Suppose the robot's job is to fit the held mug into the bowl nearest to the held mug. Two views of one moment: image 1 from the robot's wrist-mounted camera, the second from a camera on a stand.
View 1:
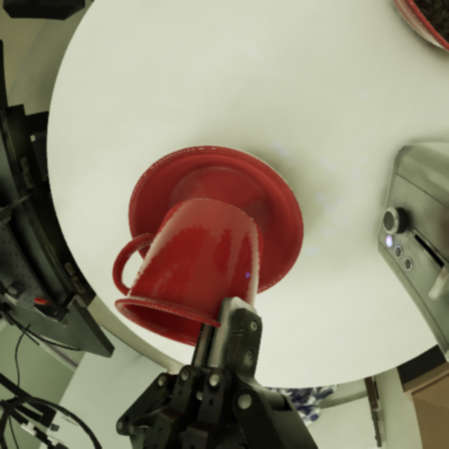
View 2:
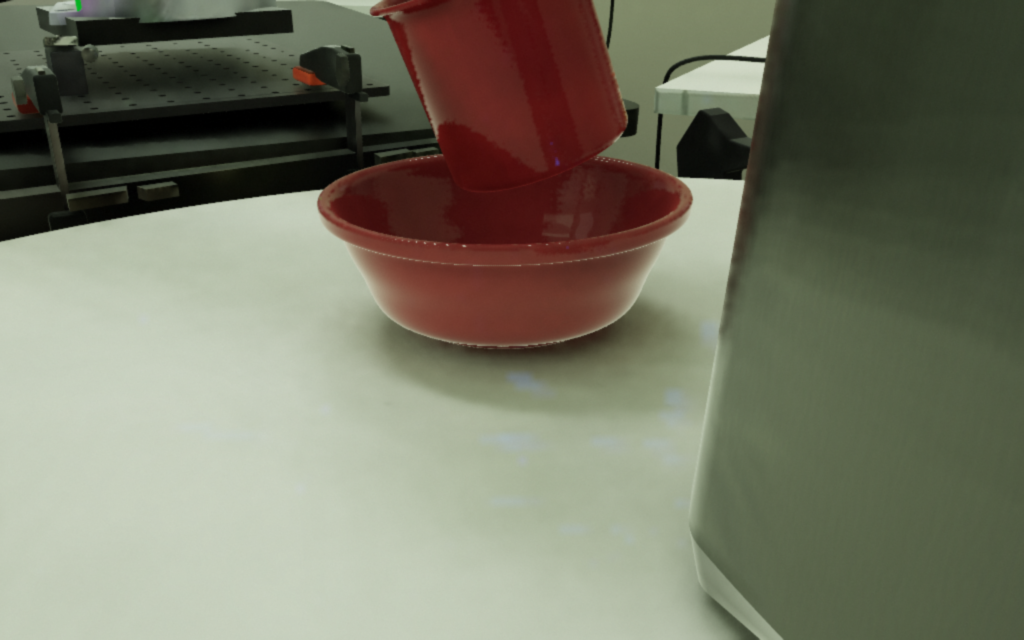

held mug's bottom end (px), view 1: (213, 233)
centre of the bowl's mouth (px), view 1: (210, 238)
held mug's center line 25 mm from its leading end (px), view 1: (205, 260)
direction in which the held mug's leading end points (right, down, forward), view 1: [0.21, -0.75, 0.63]
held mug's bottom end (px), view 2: (541, 153)
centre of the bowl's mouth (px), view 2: (504, 189)
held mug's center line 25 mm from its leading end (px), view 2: (522, 100)
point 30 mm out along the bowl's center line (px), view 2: (503, 121)
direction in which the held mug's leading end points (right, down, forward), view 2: [0.34, 0.84, 0.42]
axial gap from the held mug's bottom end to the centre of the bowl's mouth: 15.4 mm
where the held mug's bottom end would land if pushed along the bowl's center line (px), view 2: (541, 188)
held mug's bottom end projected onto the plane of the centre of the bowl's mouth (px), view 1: (216, 224)
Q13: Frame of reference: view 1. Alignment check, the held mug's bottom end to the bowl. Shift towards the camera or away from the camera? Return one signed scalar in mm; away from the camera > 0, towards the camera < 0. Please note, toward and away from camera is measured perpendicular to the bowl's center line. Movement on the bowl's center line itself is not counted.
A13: 16.4
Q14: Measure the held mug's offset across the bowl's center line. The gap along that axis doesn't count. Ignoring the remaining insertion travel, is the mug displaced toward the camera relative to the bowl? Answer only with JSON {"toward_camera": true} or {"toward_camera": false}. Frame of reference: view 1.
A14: {"toward_camera": true}
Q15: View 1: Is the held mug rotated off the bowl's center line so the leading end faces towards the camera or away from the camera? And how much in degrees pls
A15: 20° towards
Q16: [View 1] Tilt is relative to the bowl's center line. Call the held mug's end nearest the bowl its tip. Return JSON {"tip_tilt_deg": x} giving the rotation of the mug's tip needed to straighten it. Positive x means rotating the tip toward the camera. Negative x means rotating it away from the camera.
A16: {"tip_tilt_deg": -20}
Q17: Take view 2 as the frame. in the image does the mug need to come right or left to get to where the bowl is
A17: left
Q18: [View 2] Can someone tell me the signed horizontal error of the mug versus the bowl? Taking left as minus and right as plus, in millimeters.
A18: +16.4 mm
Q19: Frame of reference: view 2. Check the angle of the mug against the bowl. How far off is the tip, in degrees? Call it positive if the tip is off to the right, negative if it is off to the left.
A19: +19°
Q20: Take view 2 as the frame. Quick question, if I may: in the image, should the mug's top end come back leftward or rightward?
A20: It should come back 19° rightward.
